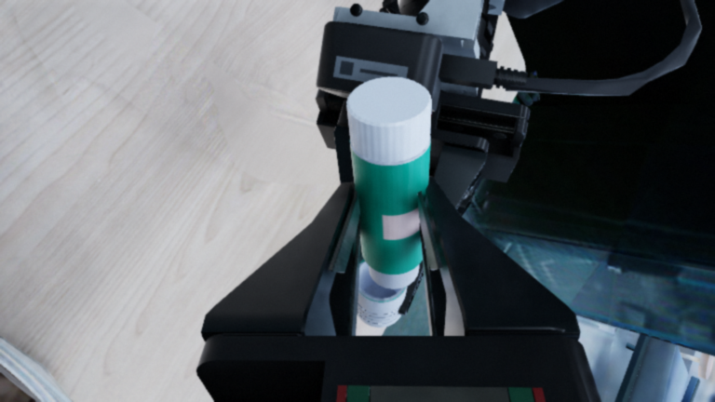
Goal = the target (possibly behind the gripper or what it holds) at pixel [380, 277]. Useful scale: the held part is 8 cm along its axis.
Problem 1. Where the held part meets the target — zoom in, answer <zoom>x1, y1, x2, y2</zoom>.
<zoom>230, 82, 550, 402</zoom>
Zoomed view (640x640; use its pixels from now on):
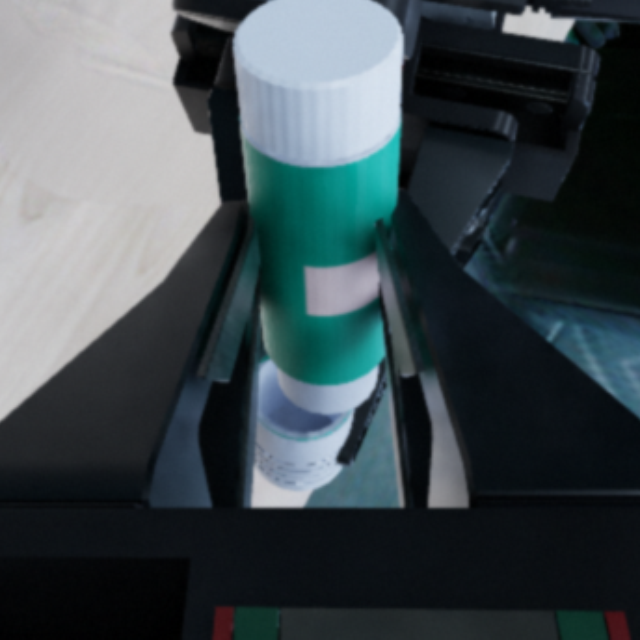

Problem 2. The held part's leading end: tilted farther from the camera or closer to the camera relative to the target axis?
Closer

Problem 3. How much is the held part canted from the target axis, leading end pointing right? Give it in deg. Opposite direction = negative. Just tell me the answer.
+4.4

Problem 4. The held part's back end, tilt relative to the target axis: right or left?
Left

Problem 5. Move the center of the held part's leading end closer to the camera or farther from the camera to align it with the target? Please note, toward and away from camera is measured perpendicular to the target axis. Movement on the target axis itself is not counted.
Farther

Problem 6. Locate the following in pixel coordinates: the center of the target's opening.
[301, 390]

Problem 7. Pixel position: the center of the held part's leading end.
[327, 371]

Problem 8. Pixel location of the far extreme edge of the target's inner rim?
[305, 349]

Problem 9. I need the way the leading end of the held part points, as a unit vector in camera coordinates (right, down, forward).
[0.07, 0.69, 0.72]

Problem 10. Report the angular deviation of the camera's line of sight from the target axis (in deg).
28.5 degrees

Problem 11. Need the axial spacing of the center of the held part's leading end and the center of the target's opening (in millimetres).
25.7 mm

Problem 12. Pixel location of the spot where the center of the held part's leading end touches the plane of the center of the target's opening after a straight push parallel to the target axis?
[321, 429]
